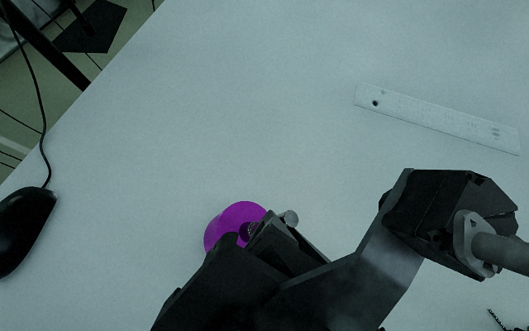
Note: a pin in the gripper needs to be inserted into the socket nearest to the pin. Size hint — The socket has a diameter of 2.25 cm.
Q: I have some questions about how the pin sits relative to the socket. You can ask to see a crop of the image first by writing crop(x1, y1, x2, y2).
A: crop(210, 200, 310, 300)
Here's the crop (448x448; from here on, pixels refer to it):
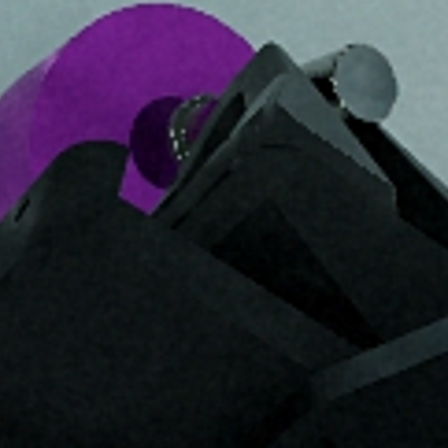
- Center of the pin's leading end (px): (204, 138)
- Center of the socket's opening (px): (172, 142)
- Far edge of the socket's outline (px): (210, 128)
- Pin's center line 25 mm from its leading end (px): (257, 120)
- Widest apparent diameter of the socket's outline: 95 px
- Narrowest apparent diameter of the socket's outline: 82 px
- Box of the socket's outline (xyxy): [129, 96, 212, 190]
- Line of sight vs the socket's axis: 26°
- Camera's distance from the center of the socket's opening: 24.4 cm
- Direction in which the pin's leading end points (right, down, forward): [-0.47, 0.40, 0.79]
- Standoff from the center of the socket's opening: 20.3 mm
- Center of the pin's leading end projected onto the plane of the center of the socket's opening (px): (168, 151)
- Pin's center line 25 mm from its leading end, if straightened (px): (257, 118)
